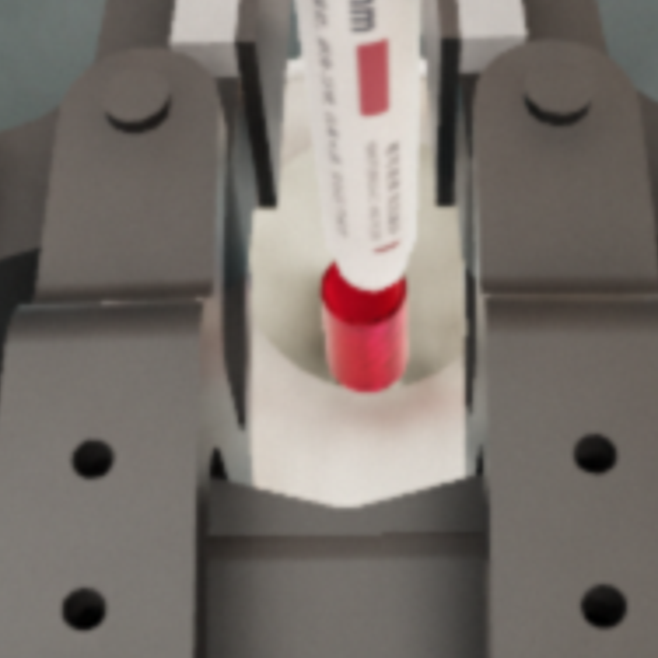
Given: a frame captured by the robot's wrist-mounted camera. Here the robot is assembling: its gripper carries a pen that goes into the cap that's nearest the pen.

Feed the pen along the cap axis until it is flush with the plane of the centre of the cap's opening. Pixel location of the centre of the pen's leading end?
(374, 294)
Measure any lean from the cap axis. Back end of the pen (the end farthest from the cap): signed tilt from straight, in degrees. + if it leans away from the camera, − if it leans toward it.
-7°
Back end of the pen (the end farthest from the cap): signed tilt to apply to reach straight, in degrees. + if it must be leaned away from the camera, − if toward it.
7°
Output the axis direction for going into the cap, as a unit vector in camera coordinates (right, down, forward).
[0.02, 0.54, 0.84]
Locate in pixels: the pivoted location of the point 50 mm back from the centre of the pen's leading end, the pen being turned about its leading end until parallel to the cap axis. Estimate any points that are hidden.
(366, 121)
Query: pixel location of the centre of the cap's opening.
(363, 287)
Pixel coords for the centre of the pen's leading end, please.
(373, 284)
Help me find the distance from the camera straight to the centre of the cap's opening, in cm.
23.3 cm
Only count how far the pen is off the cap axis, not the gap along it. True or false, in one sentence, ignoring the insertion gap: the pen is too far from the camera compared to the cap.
False, it is not too far from the camera.
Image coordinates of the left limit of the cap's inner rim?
(325, 289)
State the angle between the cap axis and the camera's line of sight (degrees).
28 deg
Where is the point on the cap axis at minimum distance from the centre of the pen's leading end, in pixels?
(362, 276)
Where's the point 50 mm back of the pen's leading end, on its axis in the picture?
(367, 159)
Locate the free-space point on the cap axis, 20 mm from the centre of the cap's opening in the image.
(360, 231)
